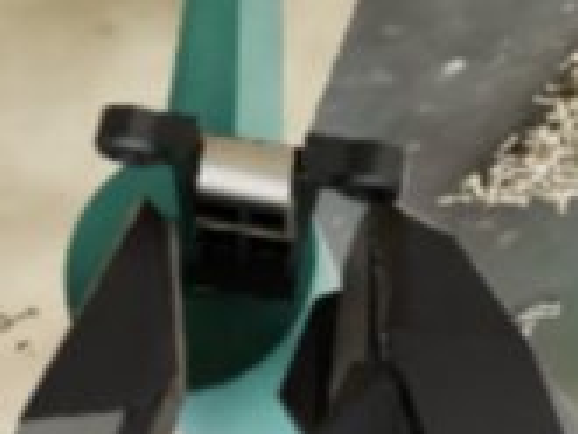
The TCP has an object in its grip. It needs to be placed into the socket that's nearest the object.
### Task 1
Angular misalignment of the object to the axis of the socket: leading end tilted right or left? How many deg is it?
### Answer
left, 13 deg

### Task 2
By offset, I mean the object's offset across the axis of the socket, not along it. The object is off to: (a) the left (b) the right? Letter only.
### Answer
b

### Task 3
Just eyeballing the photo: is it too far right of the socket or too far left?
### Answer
It's too far right.

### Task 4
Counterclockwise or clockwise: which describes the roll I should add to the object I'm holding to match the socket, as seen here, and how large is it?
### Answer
Counterclockwise, 6°.

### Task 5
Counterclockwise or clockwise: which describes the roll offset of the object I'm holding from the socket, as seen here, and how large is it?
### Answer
Clockwise, 6°.

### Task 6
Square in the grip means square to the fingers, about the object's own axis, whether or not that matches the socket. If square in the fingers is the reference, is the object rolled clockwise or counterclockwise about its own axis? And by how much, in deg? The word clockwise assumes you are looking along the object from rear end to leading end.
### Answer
clockwise, 8 deg

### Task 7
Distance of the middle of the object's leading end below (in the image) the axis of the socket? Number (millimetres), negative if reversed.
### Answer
6.5

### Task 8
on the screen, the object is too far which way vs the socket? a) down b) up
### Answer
a

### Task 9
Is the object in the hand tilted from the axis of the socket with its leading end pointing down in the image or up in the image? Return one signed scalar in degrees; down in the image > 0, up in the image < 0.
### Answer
-9

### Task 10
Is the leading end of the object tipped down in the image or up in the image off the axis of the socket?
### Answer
up
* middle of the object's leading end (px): [242, 271]
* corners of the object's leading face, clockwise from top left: [192, 237], [298, 254], [293, 305], [184, 287]
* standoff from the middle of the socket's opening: 8.2 mm
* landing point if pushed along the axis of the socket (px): [254, 291]
